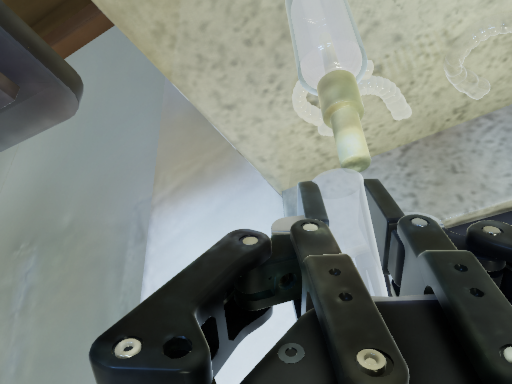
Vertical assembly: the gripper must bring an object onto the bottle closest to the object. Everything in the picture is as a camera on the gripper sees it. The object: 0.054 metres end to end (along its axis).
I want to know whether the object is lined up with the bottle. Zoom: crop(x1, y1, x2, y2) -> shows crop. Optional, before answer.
crop(280, 120, 460, 300)
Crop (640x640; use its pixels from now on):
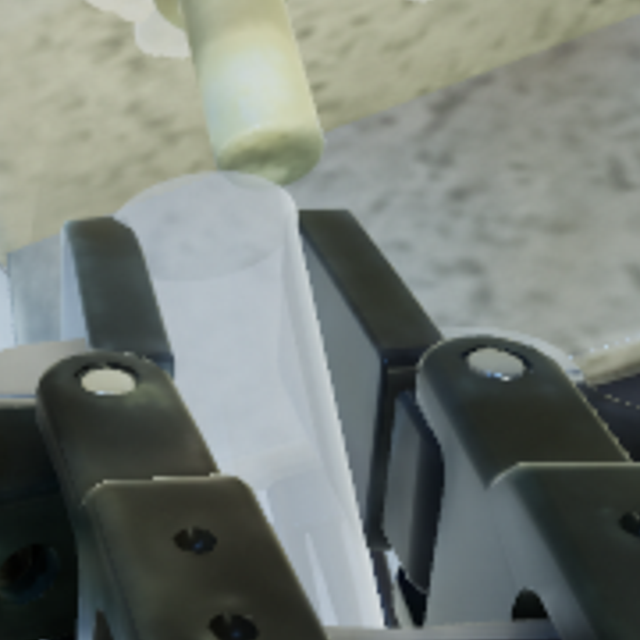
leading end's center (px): (201, 229)
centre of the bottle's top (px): (271, 162)
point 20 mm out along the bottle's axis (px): (308, 310)
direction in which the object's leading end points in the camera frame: [-0.03, -0.82, 0.58]
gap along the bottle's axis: 4.4 mm
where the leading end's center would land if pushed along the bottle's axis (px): (194, 198)
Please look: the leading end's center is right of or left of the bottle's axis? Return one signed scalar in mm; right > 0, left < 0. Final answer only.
-9.2
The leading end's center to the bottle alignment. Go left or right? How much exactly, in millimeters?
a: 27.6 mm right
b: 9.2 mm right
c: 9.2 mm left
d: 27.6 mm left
b
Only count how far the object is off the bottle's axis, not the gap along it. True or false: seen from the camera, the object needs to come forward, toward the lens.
True
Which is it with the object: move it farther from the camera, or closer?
Move it closer to the camera, 3.5 mm.
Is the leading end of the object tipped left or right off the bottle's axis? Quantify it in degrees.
right, 1 degree
